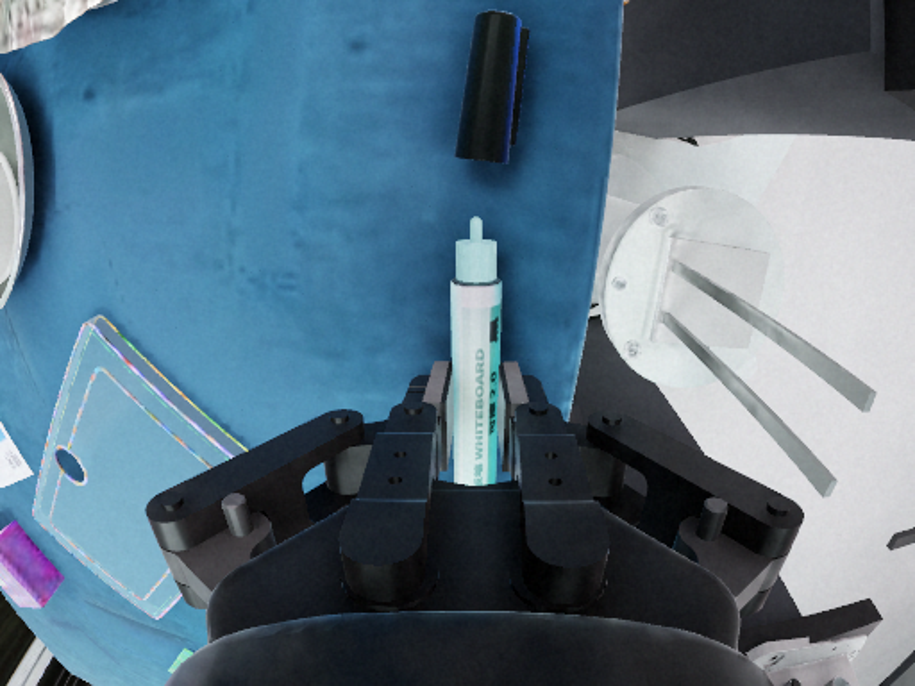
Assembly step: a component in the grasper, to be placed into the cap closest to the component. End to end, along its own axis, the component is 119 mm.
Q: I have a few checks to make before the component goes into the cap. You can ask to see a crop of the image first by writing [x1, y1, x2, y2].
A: [370, 120, 610, 360]
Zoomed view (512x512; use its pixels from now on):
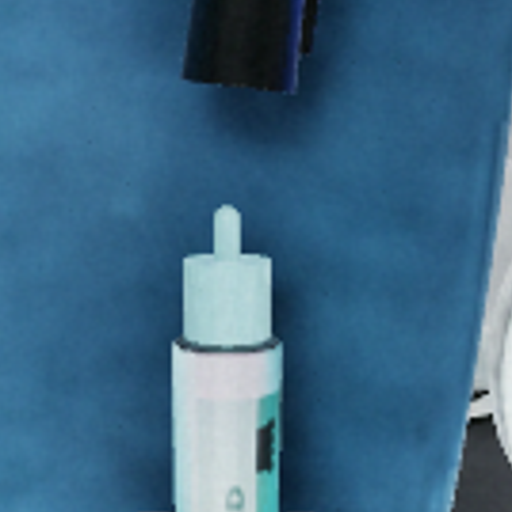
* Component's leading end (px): (226, 206)
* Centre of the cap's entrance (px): (237, 87)
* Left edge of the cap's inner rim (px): (188, 81)
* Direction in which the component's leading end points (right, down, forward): [-0.01, -0.93, -0.36]
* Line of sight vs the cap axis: 90°
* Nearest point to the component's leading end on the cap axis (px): (223, 203)
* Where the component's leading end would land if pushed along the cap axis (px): (241, 87)
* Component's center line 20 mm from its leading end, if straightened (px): (210, 339)

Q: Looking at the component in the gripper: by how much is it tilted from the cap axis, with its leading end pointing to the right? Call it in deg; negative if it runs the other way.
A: -7

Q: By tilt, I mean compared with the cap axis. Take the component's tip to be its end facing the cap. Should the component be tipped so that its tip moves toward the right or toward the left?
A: Its tip should move toward the right.
